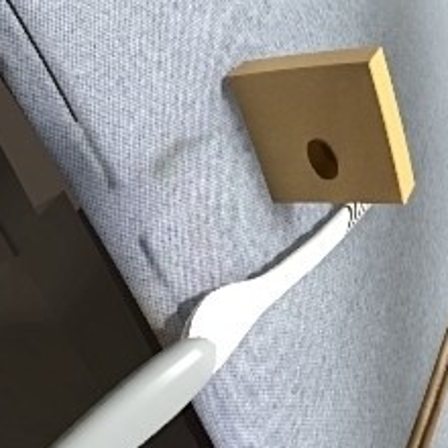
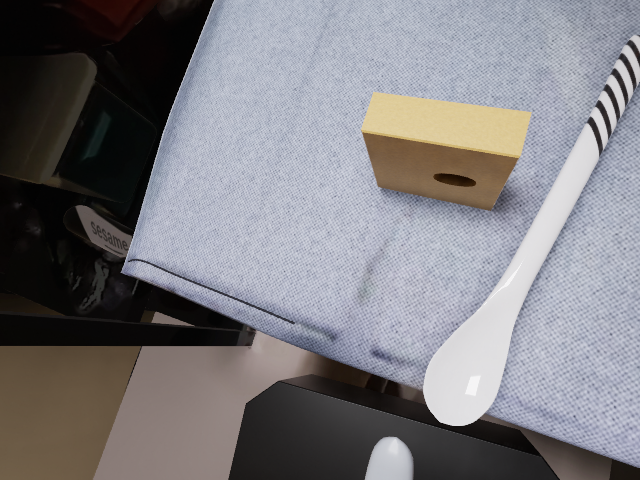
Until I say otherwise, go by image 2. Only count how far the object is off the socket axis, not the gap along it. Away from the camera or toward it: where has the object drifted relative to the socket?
Toward it
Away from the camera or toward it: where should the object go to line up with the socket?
Away from it
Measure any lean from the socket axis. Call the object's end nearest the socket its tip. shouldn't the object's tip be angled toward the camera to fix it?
no
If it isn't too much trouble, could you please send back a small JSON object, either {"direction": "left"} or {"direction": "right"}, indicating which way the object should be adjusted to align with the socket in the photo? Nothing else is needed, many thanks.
{"direction": "left"}
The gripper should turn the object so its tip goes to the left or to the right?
So the tip goes to the right.
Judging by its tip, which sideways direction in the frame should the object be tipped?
Right
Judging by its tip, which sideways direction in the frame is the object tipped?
Left
